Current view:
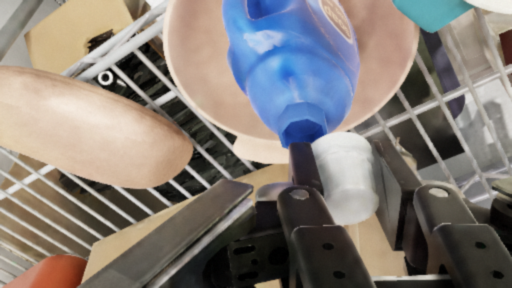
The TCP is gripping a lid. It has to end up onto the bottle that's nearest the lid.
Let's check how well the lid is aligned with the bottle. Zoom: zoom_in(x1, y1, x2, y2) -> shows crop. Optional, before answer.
zoom_in(220, 40, 420, 240)
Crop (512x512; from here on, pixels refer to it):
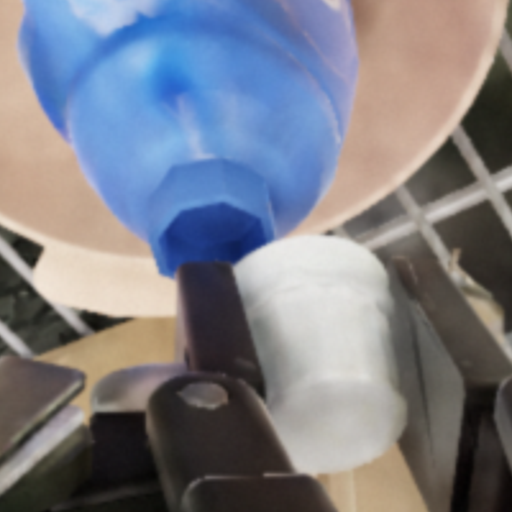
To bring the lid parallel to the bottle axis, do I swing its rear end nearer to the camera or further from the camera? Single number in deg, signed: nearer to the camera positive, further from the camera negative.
1.4
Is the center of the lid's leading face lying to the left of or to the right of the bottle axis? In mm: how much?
Right, 11.3 mm
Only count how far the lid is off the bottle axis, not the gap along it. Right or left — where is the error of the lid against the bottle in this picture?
Right
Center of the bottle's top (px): (213, 244)
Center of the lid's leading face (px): (299, 297)
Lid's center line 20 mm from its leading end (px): (325, 409)
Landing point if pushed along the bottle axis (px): (289, 231)
